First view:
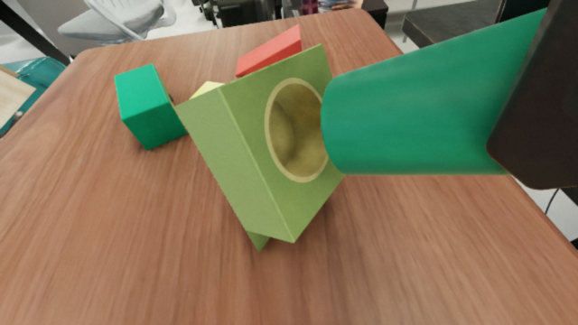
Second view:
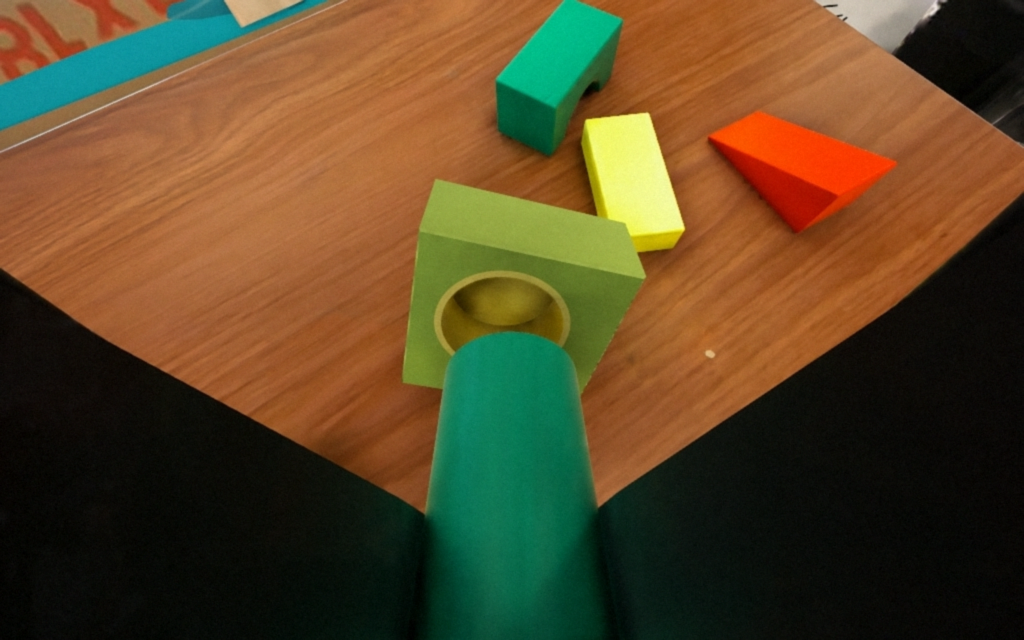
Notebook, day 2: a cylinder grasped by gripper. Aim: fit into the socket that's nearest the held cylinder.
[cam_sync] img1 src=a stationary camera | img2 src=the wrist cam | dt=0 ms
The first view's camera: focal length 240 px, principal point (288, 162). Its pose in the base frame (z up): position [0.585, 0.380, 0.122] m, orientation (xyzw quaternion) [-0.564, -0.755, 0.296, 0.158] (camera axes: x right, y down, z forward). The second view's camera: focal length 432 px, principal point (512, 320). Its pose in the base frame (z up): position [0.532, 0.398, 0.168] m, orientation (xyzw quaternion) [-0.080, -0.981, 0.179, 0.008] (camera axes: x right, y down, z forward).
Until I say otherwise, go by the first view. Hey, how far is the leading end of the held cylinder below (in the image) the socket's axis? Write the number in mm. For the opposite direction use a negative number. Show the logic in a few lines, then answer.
Leading end at (347, 126), socket at (303, 130)
Gap along the axis ≈ 14.6 mm
Pushed straight in, it lands at (309, 131)
Its miss has a component of 1.5 px toward the bottom of the picture
Scale that way ≈ 2.98 px/mm
Offset = 1.5 / 2.98 = 0.5 mm
Answer: 0.5

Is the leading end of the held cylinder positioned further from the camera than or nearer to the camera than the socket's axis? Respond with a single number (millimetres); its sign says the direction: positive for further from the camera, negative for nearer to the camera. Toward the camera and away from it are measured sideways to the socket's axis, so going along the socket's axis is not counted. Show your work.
The first view: leading end at (347, 126), socket at (303, 130)
The second view: leading end at (510, 377), socket at (502, 327)
Let g be the gap along the axis, d the offset away from the first view's camera, and s the offset downward in the first view
s ≈ 0.5 mm
In the first view it looks 13.3 mm out along the axis: 0.78 g + 0.63 d = 13.3
In the second view it looks 2.4 mm across the axis (right is positive): 0.84 d - 0.54 s = 2.4
Solving: g = 14.5 mm, d = 3.2 mm
Answer: 3.2
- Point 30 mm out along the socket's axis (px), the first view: (396, 117)
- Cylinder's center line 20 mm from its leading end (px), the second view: (511, 455)
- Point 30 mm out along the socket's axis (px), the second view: (498, 428)
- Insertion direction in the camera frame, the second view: [0.01, -0.66, 0.75]
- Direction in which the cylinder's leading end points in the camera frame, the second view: [0.00, -0.67, 0.74]
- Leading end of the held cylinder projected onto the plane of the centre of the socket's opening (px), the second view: (511, 333)
